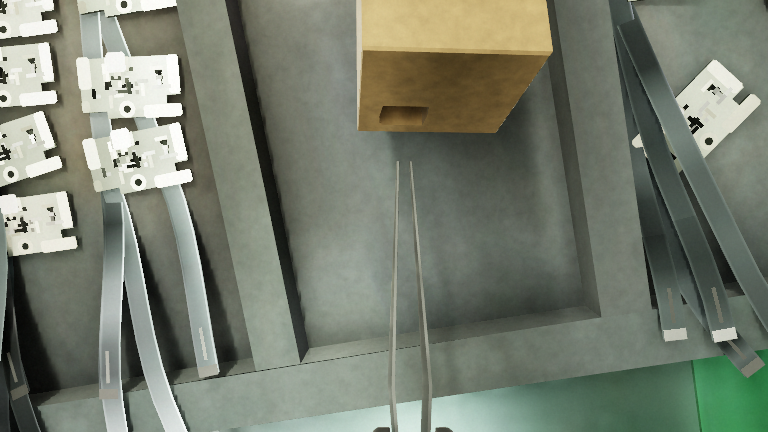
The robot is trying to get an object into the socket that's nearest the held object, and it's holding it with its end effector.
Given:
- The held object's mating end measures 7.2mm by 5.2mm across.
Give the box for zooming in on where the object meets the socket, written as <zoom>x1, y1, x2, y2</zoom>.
<zoom>300, 100, 520, 320</zoom>
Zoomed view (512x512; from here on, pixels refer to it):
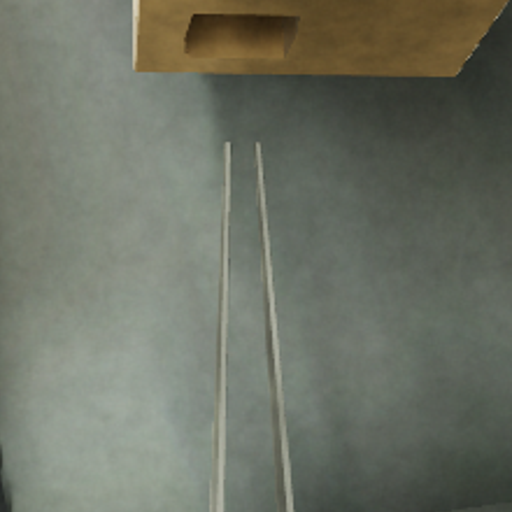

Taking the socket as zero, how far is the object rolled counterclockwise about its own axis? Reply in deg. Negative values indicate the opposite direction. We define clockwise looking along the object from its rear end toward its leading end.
-1

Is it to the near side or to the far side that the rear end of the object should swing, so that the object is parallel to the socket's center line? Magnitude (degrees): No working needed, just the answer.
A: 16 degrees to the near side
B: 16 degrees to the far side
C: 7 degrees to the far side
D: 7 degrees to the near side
D

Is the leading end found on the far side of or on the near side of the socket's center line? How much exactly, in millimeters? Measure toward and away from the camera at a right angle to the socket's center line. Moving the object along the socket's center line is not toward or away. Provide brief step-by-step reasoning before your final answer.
Leading end at (242, 143), socket at (240, 37)
Gap along the axis ≈ 12.6 mm
Pushed straight in, it lands at (238, 30)
Its miss has a component of 6.9 px to the near side
Scale that way ≈ 4.52 px/mm
Offset = 6.9 / 4.52 = 1.5 mm
So: Near side, 1.5 mm

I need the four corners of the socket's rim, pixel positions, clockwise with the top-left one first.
(188, 13), (303, 15), (288, 59), (182, 57)

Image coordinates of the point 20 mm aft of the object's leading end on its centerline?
(246, 340)

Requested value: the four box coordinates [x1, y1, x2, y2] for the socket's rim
[182, 13, 303, 59]

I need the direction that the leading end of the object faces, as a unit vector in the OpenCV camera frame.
[-0.01, -0.99, 0.15]

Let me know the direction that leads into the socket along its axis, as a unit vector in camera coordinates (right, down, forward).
[-0.02, -0.96, 0.27]

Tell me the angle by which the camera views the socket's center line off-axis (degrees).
63 degrees

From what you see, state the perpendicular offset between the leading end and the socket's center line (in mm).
1.5 mm
